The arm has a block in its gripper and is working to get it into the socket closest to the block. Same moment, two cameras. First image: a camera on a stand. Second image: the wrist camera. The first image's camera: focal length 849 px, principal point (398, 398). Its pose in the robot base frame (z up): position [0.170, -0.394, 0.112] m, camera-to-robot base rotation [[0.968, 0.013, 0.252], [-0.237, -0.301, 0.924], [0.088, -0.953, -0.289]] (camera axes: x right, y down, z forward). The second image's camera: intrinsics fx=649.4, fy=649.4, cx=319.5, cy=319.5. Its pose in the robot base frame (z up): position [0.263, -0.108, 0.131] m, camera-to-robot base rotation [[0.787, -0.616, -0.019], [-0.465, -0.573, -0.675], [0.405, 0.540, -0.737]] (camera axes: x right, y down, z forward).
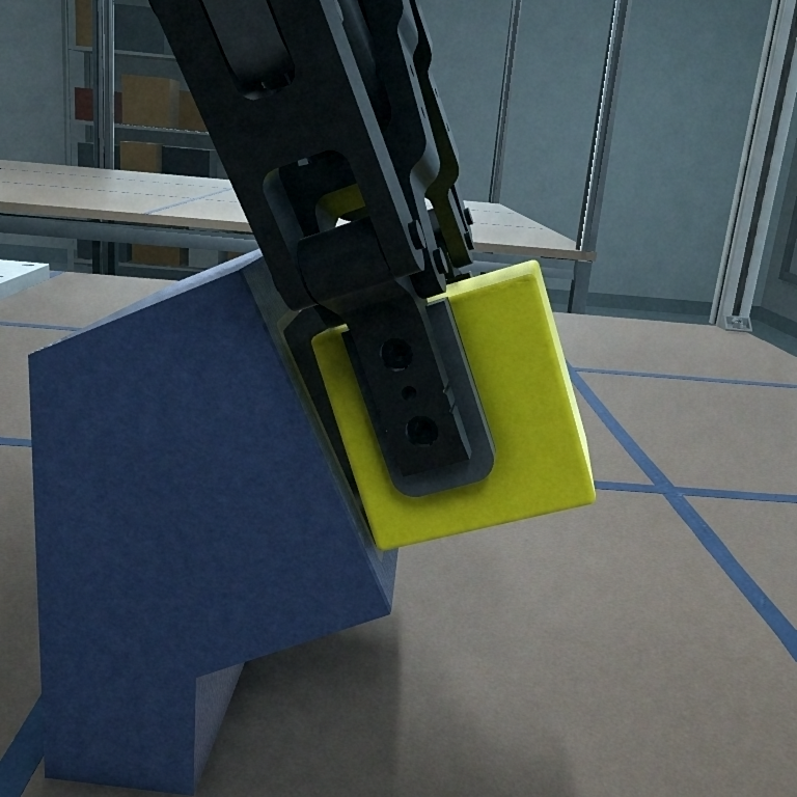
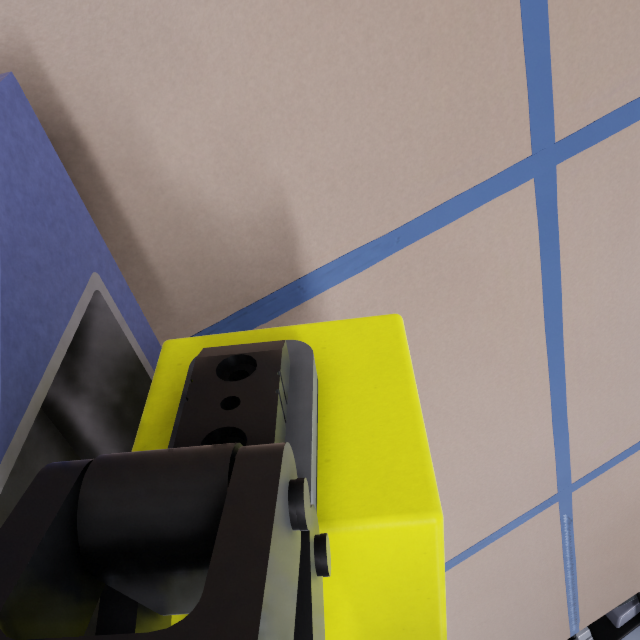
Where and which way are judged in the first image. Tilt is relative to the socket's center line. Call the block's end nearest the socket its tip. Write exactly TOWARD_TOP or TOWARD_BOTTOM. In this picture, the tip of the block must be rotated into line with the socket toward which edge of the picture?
TOWARD_BOTTOM

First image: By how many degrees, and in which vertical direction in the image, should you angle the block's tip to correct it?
5° down

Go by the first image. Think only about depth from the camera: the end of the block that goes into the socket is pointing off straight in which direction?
Away from the camera

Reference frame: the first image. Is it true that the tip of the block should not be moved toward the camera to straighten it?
No

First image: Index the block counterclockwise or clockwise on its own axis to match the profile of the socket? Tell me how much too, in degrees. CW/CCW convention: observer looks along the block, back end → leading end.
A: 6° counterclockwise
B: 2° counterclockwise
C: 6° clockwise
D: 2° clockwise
A

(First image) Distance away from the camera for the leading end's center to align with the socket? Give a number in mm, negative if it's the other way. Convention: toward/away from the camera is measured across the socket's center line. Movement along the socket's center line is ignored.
9.8
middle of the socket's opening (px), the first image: (345, 409)
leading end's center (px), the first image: (366, 421)
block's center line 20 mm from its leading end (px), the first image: (444, 400)
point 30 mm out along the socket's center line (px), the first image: (454, 369)
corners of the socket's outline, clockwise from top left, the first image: (317, 291), (391, 467), (378, 551), (282, 331)
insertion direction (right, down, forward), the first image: [-0.93, 0.34, 0.15]
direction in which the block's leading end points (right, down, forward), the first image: [-0.94, 0.25, 0.22]
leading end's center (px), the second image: (172, 513)
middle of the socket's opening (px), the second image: (118, 495)
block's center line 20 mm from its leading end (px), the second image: (273, 503)
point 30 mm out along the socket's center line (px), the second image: (275, 479)
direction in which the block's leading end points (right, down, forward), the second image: [-0.99, 0.12, 0.06]
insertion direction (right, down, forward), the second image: [-0.97, 0.14, 0.18]
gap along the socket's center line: 6.1 mm
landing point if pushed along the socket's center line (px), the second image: (144, 516)
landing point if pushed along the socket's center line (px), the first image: (343, 429)
